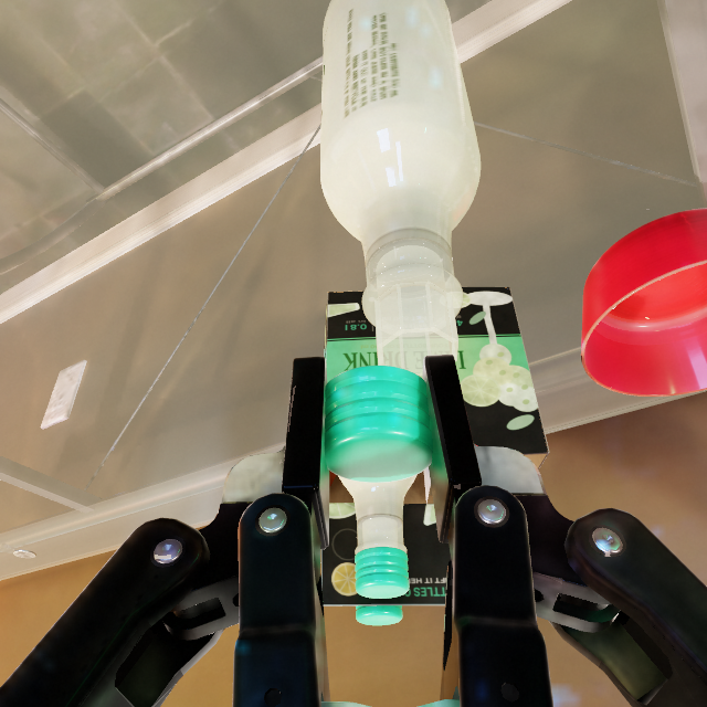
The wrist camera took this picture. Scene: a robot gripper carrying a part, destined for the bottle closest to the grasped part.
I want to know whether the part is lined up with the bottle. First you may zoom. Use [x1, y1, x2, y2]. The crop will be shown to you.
[310, 230, 620, 540]
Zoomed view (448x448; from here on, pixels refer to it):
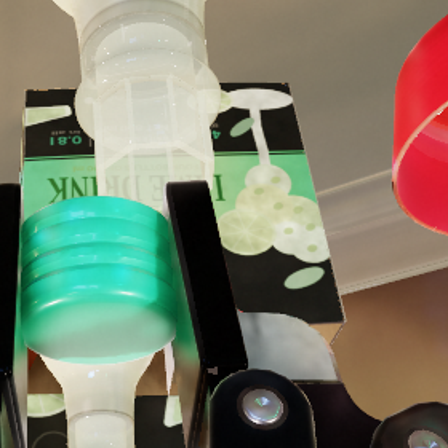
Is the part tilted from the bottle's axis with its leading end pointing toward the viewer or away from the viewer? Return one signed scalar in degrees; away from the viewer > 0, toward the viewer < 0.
-1
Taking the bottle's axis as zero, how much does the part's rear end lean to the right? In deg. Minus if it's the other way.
0
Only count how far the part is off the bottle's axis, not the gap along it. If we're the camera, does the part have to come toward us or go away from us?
toward us
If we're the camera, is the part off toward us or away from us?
away from us
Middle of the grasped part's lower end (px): [94, 236]
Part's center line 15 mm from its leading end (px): [97, 320]
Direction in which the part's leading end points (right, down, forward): [-0.01, -0.82, 0.58]
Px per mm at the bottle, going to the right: 6.1
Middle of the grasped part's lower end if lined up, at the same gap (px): [158, 218]
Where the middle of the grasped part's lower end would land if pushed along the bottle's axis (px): [93, 197]
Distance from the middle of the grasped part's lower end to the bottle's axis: 11 mm
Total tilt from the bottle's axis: 1 deg
